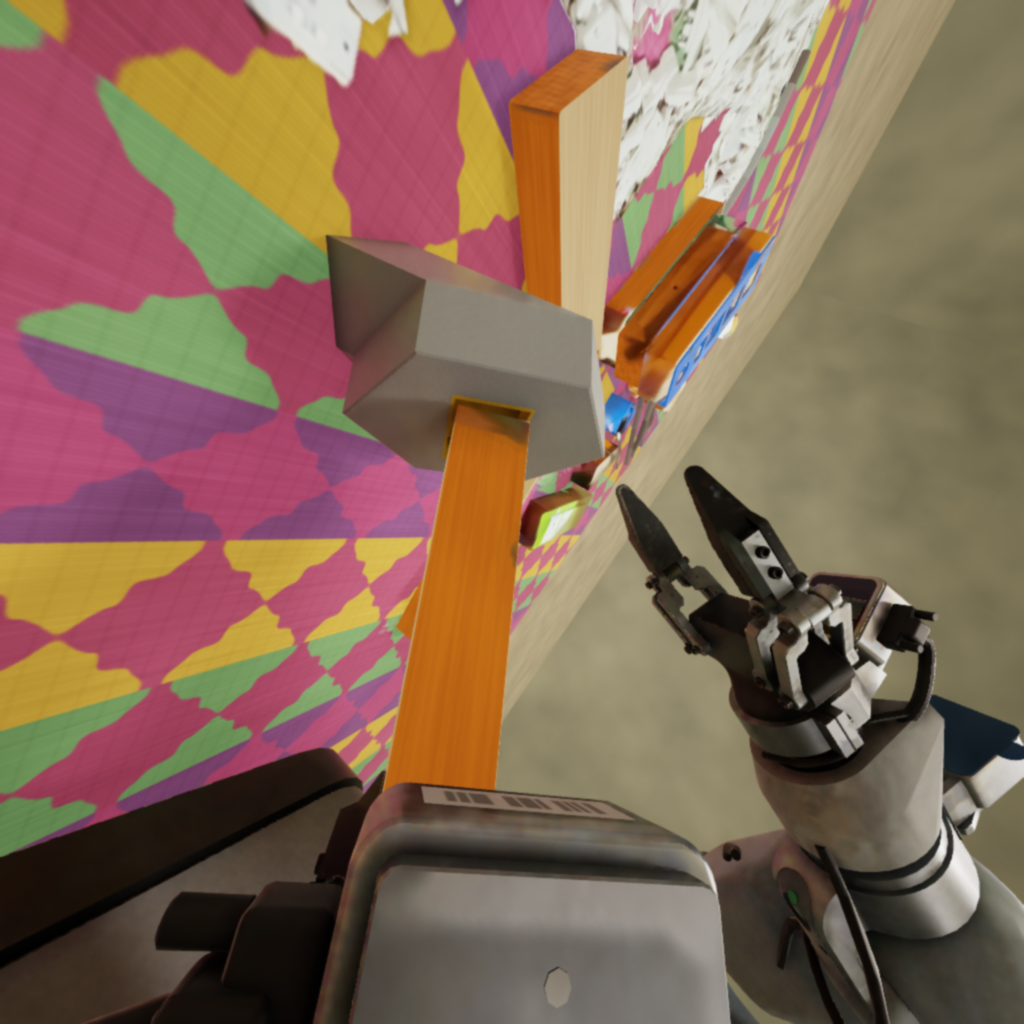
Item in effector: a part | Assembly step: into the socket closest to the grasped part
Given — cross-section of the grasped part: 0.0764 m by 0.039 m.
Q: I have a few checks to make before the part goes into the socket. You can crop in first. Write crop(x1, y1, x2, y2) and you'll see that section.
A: crop(180, 260, 800, 880)
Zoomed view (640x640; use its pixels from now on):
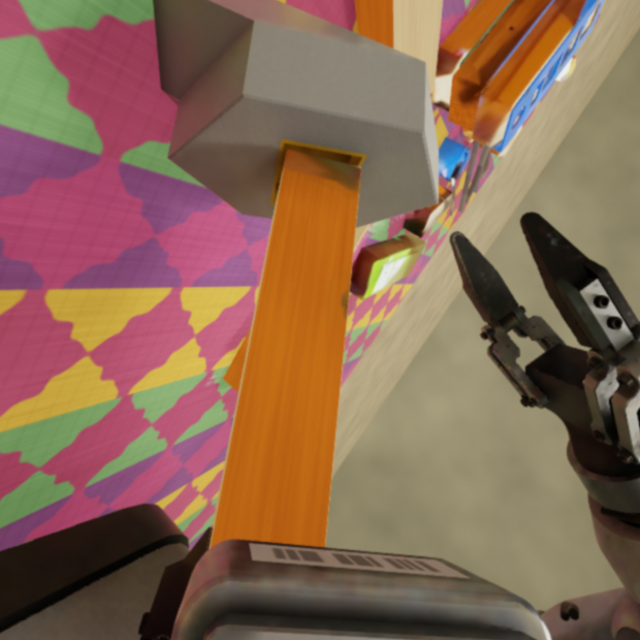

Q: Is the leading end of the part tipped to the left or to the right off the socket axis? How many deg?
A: Right, 2.7°

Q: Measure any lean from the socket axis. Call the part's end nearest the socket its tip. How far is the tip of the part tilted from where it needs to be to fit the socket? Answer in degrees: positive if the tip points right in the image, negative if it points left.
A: +2.7°

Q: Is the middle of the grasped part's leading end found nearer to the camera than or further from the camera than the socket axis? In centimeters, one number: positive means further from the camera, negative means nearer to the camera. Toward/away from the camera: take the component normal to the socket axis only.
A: -0.01

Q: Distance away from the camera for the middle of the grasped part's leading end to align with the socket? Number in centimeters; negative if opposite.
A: 0.01

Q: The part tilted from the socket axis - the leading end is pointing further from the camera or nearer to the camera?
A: Further

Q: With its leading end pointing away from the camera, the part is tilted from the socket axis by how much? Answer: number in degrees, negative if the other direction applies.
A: 9.1
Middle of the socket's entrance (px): [311, 183]
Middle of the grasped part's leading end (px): [311, 195]
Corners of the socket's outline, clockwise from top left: [284, 142], [362, 157], [331, 212], [272, 203]
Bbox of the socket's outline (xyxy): [272, 142, 362, 212]
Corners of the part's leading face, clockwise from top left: [287, 147], [361, 165], [329, 231], [272, 219]
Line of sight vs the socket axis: 64.0°
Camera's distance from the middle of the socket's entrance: 25.3 cm
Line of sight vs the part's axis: 56.6°
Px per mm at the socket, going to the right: 1.7
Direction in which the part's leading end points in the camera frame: [0.10, -0.90, 0.43]
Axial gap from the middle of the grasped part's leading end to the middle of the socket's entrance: 0.83 cm
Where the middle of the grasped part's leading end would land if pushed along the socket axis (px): [312, 183]
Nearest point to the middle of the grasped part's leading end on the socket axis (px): [310, 195]
